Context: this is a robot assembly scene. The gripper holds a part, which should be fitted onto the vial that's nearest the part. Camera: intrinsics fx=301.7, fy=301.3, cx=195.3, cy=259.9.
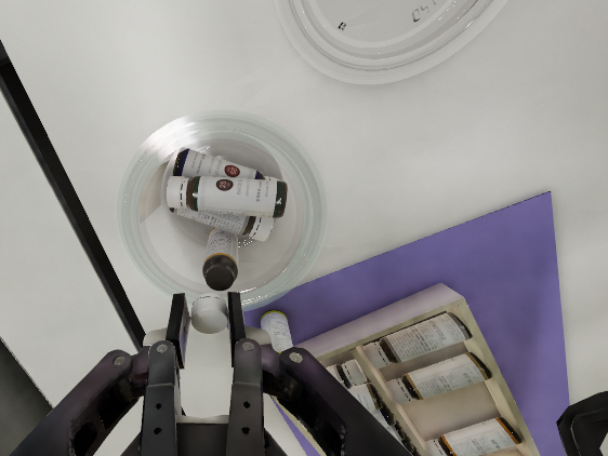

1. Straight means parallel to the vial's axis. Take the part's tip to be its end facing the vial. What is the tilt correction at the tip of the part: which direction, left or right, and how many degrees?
Right, 5°
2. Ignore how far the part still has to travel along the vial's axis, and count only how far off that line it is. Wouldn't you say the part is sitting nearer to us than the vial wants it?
No
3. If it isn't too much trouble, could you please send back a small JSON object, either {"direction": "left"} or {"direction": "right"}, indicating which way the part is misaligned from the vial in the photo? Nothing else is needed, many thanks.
{"direction": "left"}
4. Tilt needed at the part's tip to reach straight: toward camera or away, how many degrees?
Away, 9°
